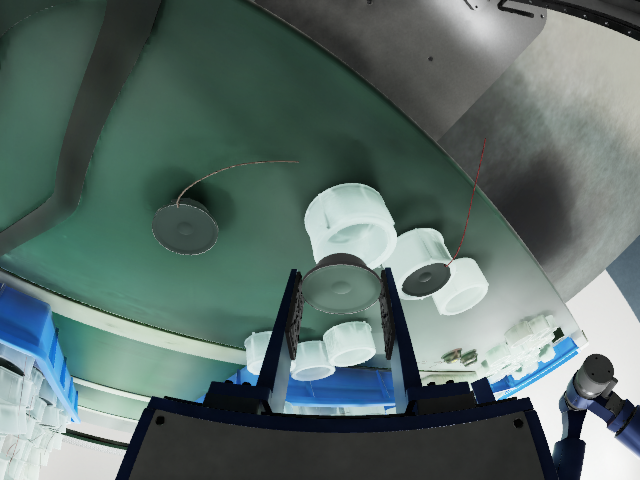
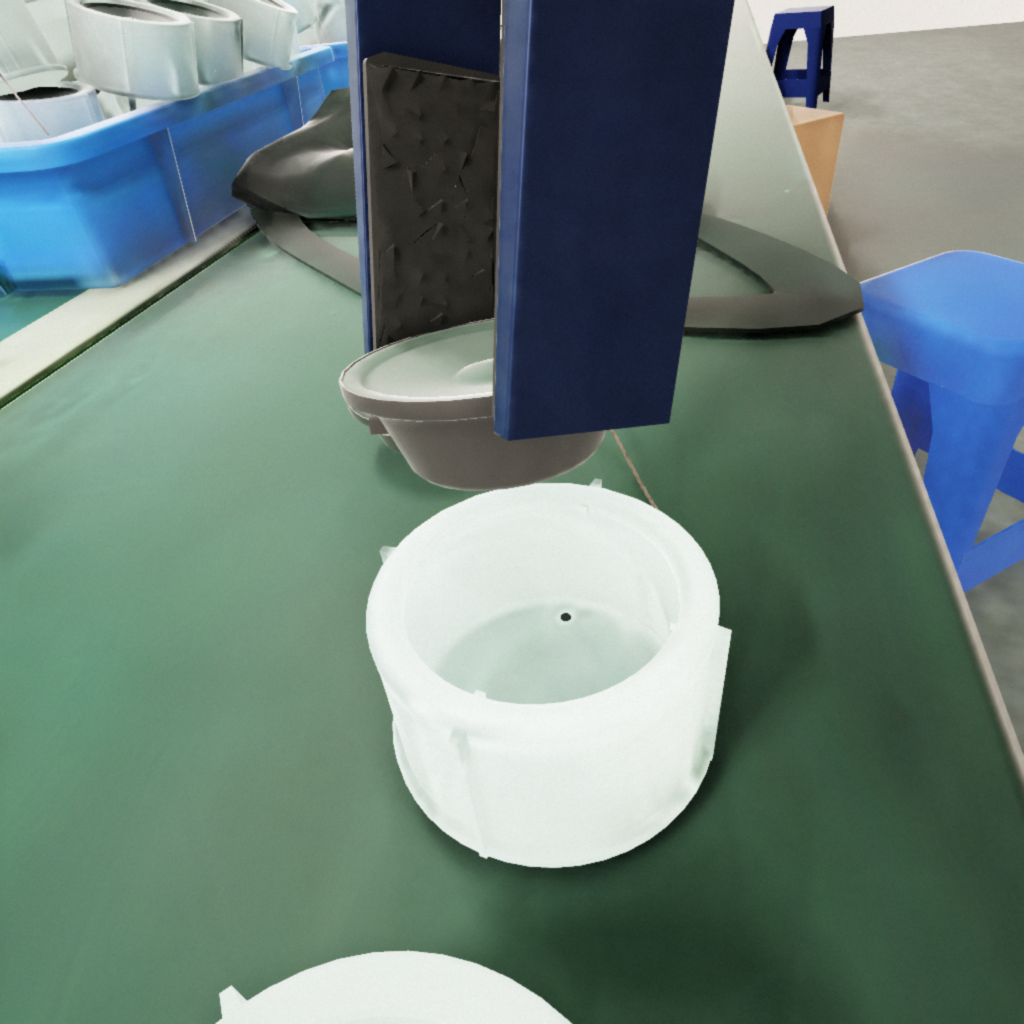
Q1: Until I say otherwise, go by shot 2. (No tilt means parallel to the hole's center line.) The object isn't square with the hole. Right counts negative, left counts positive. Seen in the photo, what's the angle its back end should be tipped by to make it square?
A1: -1.9°

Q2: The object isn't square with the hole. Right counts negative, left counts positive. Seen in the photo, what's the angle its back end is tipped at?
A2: 1.9°

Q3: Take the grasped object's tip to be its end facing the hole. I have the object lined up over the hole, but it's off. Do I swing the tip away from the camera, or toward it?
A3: Away from the camera.

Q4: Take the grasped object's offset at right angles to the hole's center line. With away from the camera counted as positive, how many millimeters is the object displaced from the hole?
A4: 15.4 mm

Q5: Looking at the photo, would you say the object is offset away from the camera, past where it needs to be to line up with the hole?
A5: Yes

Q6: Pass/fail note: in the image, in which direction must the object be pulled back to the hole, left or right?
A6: Right

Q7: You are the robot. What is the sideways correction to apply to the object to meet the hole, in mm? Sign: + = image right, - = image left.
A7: +2.9 mm

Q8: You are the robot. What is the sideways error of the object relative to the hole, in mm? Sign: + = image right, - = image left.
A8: -2.9 mm
